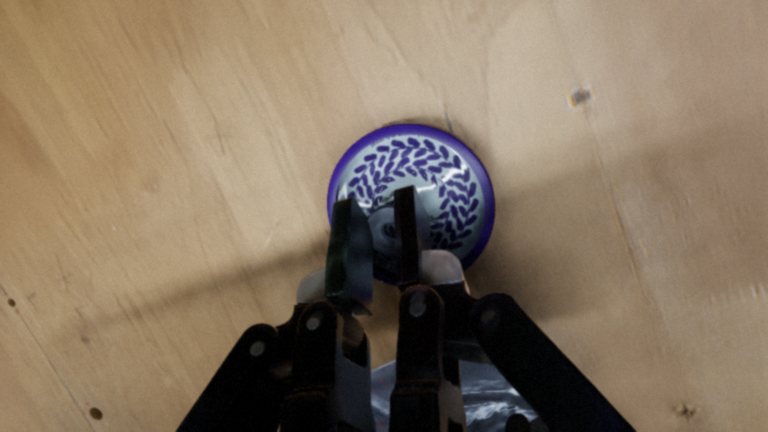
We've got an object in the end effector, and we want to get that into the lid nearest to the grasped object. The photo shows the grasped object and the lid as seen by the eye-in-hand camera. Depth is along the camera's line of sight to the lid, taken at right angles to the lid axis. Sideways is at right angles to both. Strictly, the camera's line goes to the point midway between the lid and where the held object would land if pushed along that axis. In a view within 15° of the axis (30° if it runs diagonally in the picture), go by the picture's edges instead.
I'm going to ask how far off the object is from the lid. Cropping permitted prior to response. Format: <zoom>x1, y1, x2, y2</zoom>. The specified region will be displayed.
<zoom>290, 50, 570, 330</zoom>
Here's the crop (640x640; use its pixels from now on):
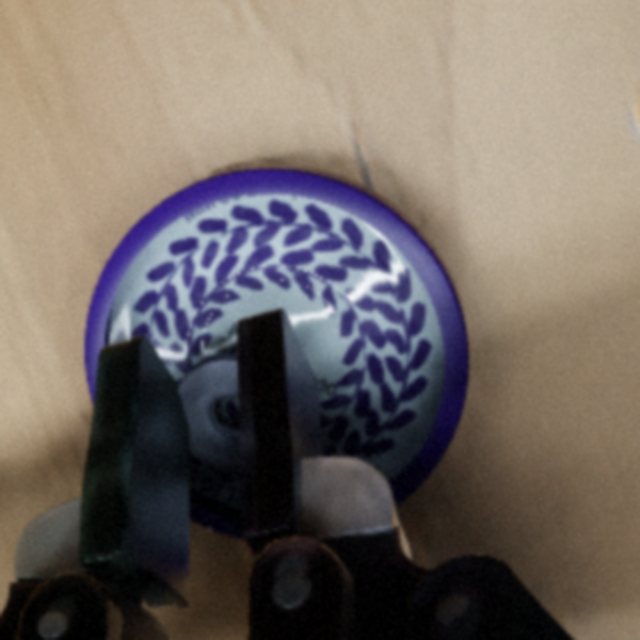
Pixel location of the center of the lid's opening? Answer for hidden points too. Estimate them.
(268, 367)
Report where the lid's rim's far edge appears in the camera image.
(194, 503)
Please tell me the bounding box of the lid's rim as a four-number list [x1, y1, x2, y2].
[105, 193, 444, 525]
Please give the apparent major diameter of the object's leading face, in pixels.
123
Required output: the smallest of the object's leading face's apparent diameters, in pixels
110
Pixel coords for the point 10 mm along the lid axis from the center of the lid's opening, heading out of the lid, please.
(260, 383)
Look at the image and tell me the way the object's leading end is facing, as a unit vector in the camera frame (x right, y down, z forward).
[0.20, -0.33, 0.92]
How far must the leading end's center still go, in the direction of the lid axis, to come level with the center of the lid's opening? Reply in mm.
4.4 mm
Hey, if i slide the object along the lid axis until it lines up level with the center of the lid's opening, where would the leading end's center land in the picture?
(239, 403)
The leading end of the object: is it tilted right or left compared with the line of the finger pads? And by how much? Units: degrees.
Hard to tell from this view: probably between 15° left and 16° right. I'd look again from closer, or from another side.
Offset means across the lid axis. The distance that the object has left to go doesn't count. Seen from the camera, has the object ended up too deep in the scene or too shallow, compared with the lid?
Too deep
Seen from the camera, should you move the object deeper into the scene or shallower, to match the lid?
Shallower
